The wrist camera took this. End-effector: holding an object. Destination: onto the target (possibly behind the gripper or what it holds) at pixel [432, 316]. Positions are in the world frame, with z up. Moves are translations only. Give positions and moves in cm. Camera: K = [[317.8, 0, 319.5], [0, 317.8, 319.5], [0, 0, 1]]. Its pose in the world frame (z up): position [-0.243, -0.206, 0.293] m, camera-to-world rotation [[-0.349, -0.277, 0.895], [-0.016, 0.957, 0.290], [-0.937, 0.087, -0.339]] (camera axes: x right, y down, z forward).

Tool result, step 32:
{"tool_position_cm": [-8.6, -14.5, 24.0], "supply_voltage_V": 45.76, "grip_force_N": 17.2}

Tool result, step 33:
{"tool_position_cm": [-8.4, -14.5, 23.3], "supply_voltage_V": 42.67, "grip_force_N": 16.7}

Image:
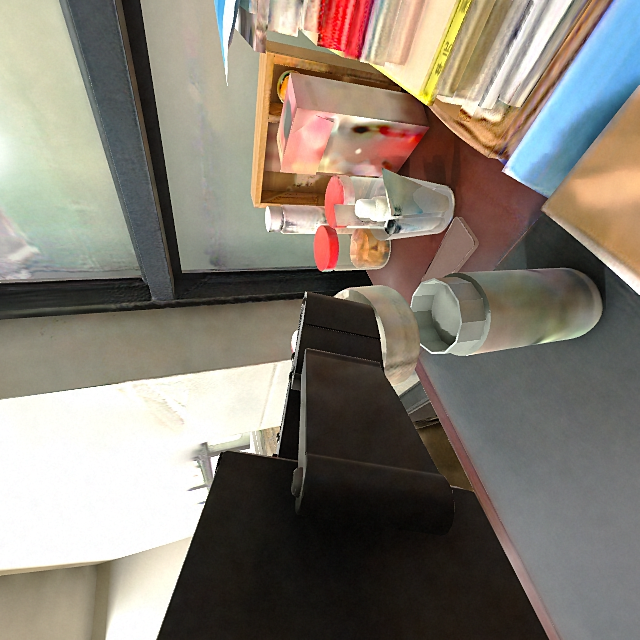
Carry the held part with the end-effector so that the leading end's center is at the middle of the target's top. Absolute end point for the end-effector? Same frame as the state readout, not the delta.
[-6.4, -14.7, 17.8]

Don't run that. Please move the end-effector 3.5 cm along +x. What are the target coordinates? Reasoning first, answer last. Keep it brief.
Now at [-8.4, -14.5, 23.3]
Move by [3.5, 0.0, 0.0]
x: -8.4 + 3.5 = -4.9
y: -14.5 + 0.0 = -14.5
z: 23.3 + 0.0 = 23.3
Final answer: [-4.9, -14.5, 23.3]
